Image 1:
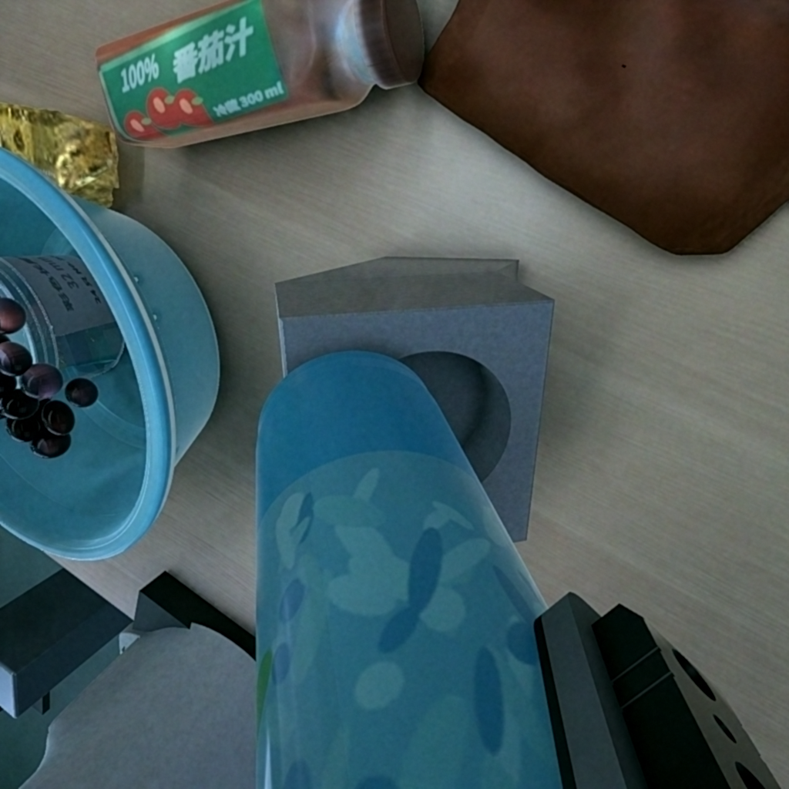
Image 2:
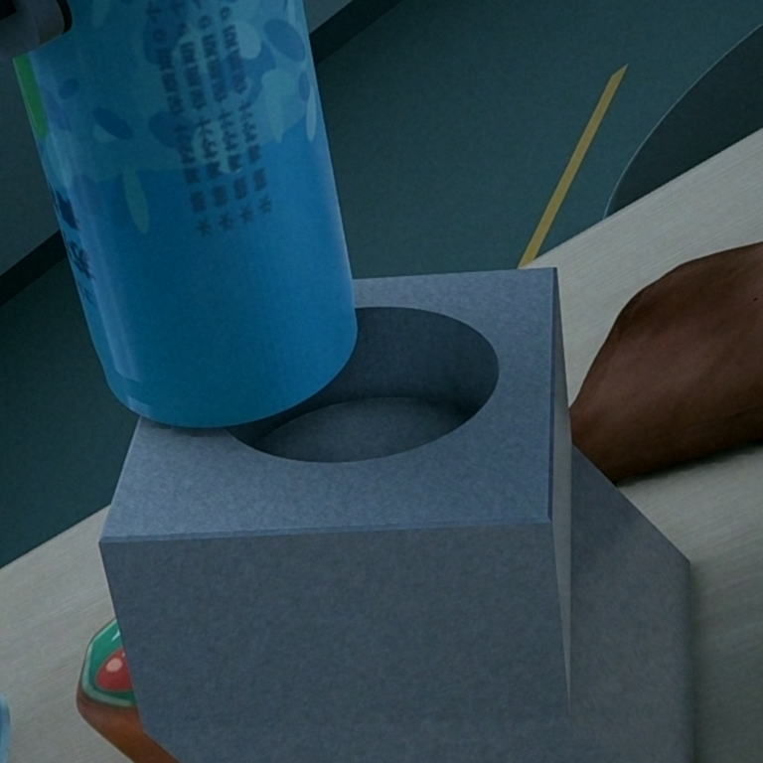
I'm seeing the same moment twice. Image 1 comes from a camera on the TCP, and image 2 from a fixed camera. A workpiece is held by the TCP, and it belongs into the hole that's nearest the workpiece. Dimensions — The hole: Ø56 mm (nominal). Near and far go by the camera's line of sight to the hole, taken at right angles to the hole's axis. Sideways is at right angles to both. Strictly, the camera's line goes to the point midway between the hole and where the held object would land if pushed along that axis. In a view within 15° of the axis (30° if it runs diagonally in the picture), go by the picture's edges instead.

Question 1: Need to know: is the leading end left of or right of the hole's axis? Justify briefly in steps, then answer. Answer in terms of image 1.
Leading end at (348, 429), hole at (427, 436)
Gap along the axis ≈ 5.0 mm
Pushed straight in, it lands at (346, 422)
Its miss has a component of 67.5 px left
Scale that way ≈ 3.28 px/mm
Offset = 67.5 / 3.28 = 20.6 mm
=> Left

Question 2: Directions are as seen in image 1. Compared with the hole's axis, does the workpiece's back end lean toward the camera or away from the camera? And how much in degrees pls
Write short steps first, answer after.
Leading end at (348, 429)
50 mm back along its center line: (383, 562)
If it were straight, that would be at (384, 540)
The difference has a component of 20.7 px away from the camera
At about 3.72 px/mm, that's 20.7 / 3.72 = 5.6 mm
Its back end leans asin(5.6 / 50) = 6° that way, so its leading end points toward the camera
=> Away, 6°

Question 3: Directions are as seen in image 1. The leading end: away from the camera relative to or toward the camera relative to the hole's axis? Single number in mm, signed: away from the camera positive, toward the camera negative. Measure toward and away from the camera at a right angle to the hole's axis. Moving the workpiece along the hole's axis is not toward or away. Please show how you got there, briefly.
Image 1: leading end at (348, 429), hole at (427, 436)
Image 2: leading end at (230, 344), hole at (355, 380)
Let g be the gap along the axis, d the offset away from image 1's camera, and s the offset to the right in image 1
s ≈ -20.6 mm
In image 1 it looks -13.2 mm out along the axis: 0.54 g + 0.84 d + 0.1 s = -13.2
In image 2 it looks 10.6 mm out along the axis: 0.85 g - 0.52 d + 0.11 s = 10.6
Solving: g = 5.0 mm, d = -16.5 mm
=> -16.5

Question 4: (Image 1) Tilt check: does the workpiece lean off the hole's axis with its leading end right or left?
Right

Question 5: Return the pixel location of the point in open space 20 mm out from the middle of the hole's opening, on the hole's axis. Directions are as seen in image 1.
(447, 469)

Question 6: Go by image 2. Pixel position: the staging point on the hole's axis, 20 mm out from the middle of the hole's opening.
(342, 291)

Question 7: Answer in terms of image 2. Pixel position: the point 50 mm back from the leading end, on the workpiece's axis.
(181, 131)

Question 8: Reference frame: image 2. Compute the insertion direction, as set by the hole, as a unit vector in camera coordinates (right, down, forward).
[0.12, 0.84, 0.53]

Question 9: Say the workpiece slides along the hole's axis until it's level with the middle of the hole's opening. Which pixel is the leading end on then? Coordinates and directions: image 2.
(234, 365)
